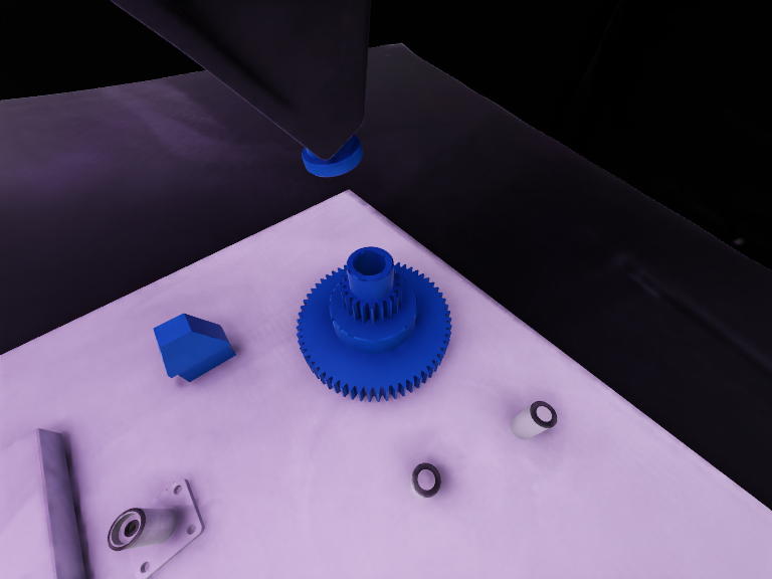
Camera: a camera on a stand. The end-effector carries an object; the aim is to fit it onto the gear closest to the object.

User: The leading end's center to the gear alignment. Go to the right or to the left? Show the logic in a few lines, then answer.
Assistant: Leading end at [334, 160], gear at [370, 262]
Gap along the axis ≈ 31.1 mm
Pushed straight on, it lands at [348, 249]
Its miss has a component of 20.5 px to the left
Scale that way ≈ 3.08 px/mm
Offset = 20.5 / 3.08 = 6.7 mm
So: right

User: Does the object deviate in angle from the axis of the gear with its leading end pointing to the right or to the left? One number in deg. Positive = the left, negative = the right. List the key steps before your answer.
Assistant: Leading end at [334, 160]
10 mm back along its center line: [322, 117]
If it were straight, that would be at [327, 116]
The difference has a component of 6.1 px to the left
At about 4.6 px/mm, that's 6.1 / 4.6 = 1.3 mm
Its tail end leans asin(1.3 / 10) = 7° that way, so its leading end points to the right
So: -7

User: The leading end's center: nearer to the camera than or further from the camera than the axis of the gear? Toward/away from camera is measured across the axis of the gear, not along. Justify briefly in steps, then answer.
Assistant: Leading end at [334, 160], gear at [370, 262]
Gap along the axis ≈ 31.1 mm
Pushed straight on, it lands at [348, 249]
Its miss has a component of 15.1 px further from the camera
Scale that way ≈ 2.23 px/mm
Offset = 15.1 / 2.23 = 6.8 mm
So: further
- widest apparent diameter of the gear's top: 48 px
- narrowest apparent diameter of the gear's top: 35 px
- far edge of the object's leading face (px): [333, 144]
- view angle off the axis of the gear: 42 deg
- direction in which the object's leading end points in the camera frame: [0.13, 0.56, 0.82]
